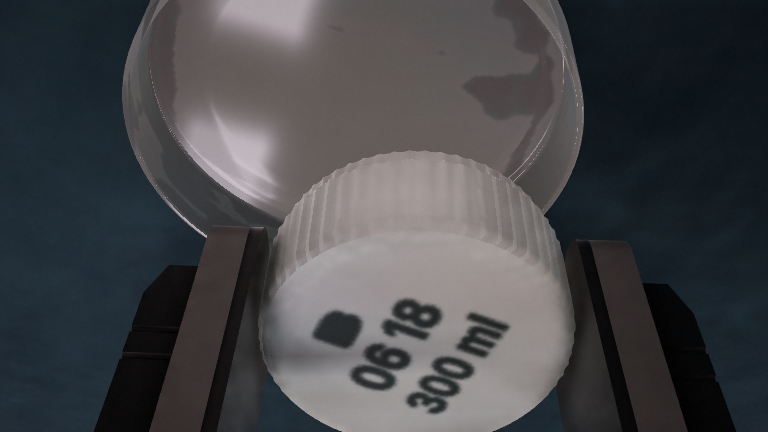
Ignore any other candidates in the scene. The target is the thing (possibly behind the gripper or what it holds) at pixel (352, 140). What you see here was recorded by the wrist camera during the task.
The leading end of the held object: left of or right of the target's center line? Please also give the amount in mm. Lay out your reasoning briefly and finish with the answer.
Leading end at [415, 263], target at [352, 140]
Gap along the axis ≈ 5.1 mm
Pushed straight in, it lands at [415, 237]
Its miss has a component of 67.4 px right
Scale that way ≈ 7.16 px/mm
Offset = 67.4 / 7.16 = 9.4 mm
=> 9.4 mm right
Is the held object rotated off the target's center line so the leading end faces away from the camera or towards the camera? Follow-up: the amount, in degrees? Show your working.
Leading end at [415, 263]
10 mm back along its center line: [415, 312]
If it were straight, that would be at [414, 318]
The difference has a component of 6.0 px towards the camera
At about 4.65 px/mm, that's 6.0 / 4.65 = 1.3 mm
Its tail end leans asin(1.3 / 10) = 7° that way, so its leading end points away from the camera
=> 7° away
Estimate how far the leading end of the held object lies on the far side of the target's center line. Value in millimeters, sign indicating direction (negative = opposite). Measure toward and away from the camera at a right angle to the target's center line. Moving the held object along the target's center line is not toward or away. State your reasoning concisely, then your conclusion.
Leading end at [415, 263], target at [352, 140]
Gap along the axis ≈ 5.1 mm
Pushed straight in, it lands at [415, 237]
Its miss has a component of 93.6 px away from the camera
Scale that way ≈ 5.21 px/mm
Offset = 93.6 / 5.21 = 18.0 mm
=> 18.0
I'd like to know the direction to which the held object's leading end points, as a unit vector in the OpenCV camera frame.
[0.03, -0.61, 0.79]
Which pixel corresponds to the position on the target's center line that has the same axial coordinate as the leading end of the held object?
[350, 165]
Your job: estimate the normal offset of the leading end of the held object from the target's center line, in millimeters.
20.3
